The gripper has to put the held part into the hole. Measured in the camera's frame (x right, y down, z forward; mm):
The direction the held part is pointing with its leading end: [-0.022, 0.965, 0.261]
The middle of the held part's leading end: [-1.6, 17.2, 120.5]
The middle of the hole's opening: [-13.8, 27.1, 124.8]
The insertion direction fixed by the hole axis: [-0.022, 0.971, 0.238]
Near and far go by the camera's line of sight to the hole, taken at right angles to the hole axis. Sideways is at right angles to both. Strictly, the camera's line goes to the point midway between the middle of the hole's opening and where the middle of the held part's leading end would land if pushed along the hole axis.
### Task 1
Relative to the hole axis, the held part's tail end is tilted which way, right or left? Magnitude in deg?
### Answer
left, 0.1°
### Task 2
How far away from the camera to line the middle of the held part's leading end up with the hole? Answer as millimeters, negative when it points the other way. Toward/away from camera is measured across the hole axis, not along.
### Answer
3
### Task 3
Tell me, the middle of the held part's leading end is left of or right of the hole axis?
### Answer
right
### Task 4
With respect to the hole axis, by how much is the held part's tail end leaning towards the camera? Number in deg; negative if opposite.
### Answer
1.3
